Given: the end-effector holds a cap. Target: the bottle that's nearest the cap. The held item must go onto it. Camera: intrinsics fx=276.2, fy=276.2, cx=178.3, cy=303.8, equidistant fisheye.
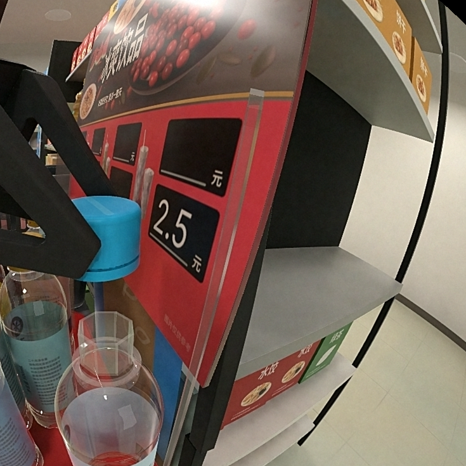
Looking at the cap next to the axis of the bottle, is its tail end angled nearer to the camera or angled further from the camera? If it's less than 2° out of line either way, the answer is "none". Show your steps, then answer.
If it were straight, the cap would be seen about 66° from end-on
It's seen about 63° from end-on
Its tail end leans 66 - 63 = 3° nearer to the camera, so its bottom points further from the camera
Answer: Nearer
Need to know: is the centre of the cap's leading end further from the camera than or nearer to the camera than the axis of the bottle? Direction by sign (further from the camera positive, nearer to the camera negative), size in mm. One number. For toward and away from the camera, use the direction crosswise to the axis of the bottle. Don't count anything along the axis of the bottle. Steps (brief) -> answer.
Bottom at (98, 260), bottle at (105, 327)
Gap along the axis ≈ 29.1 mm
Pushed straight on, it lands at (99, 325)
Its miss has a component of 2.0 px further from the camera
Scale that way ≈ 1.49 px/mm
Offset = 2.0 / 1.49 = 1.3 mm
Answer: 1.3
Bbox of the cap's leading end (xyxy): [58, 244, 139, 281]
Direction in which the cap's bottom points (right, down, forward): [-0.11, 0.81, 0.58]
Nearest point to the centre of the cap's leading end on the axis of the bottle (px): (106, 262)
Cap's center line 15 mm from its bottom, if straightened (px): (99, 220)
